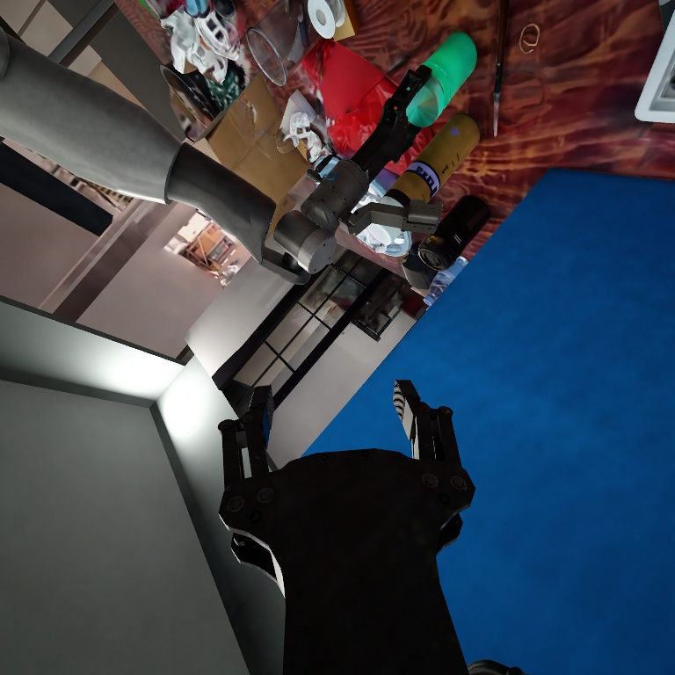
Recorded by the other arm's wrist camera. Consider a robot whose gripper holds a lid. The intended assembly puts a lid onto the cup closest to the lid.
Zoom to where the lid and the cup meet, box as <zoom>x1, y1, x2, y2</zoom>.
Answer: <zoom>390, 50, 490, 150</zoom>
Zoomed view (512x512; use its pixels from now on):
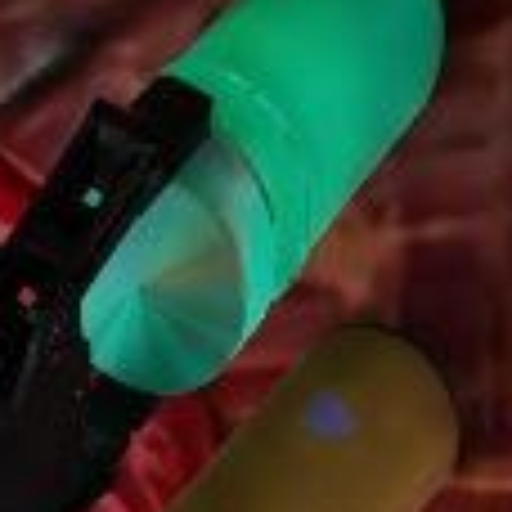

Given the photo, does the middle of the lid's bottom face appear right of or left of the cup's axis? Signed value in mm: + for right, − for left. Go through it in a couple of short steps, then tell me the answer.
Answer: Leading end at (169, 243), cup at (192, 219)
Gap along the axis ≈ 9.1 mm
Pushed straight on, it lands at (190, 218)
Its miss has a component of 2.2 px left
Scale that way ≈ 3.85 px/mm
Offset = 2.2 / 3.85 = 0.6 mm
So: -0.6

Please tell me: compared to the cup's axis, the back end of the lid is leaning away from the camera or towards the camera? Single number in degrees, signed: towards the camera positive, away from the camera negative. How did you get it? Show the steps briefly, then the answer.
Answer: If it were straight, the lid would be seen about 51° from end-on
It's seen about 48° from end-on
Its back end leans 51 - 48 = 3° towards the camera, so its leading end points away from the camera
So: 3

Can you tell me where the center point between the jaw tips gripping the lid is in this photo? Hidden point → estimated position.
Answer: (173, 239)

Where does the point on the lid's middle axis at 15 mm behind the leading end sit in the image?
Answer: (139, 285)

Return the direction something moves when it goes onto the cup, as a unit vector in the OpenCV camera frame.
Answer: [0.65, -0.76, 0.01]

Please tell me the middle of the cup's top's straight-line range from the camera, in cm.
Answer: 55.6 cm

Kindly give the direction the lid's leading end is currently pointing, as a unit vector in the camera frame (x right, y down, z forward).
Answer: [0.57, -0.82, 0.04]

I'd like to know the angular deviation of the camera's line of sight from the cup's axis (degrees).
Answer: 50°

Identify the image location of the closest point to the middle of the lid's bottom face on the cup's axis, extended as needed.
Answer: (171, 244)
